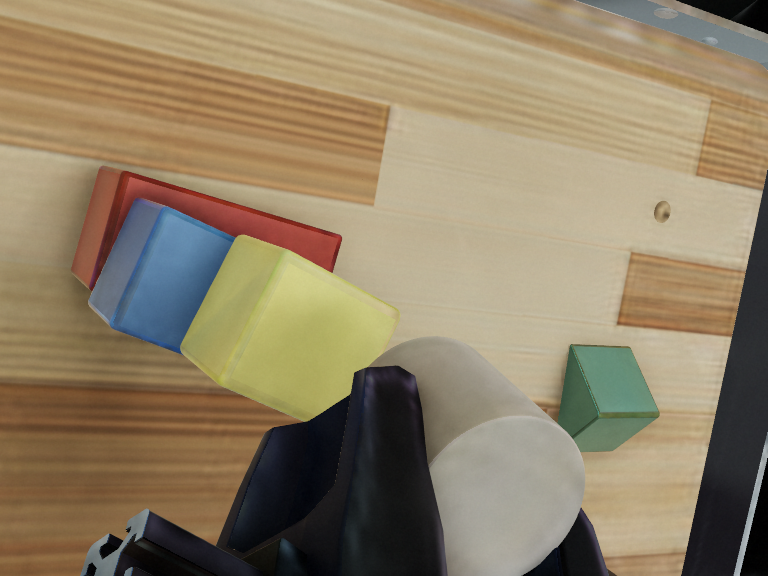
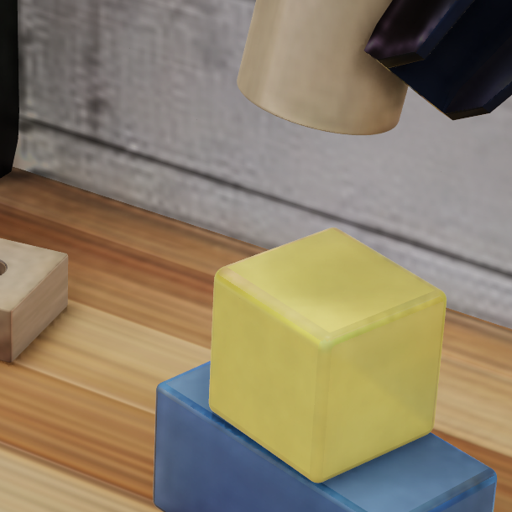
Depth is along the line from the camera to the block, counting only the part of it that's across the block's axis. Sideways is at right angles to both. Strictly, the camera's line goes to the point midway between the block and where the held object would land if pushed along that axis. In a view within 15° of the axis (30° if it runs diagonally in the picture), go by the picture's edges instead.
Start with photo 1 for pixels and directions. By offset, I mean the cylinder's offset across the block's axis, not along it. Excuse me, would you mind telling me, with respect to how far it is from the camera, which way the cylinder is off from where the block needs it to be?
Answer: Too far from the camera
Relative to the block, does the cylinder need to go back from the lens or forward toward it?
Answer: Forward toward the lens, 7.8 mm.
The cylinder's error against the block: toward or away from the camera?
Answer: Away
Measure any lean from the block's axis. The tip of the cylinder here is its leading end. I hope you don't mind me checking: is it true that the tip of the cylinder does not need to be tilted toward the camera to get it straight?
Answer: No
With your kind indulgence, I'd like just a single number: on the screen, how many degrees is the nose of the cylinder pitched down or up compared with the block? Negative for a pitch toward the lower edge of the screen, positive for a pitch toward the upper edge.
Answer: +11.7°
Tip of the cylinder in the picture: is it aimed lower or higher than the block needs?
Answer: higher
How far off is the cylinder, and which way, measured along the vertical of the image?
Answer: 0.8 mm toward the bottom
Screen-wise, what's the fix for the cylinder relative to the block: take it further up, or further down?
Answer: Take it further up on the screen.
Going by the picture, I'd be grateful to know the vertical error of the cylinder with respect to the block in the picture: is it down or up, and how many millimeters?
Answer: Down, 0.8 mm
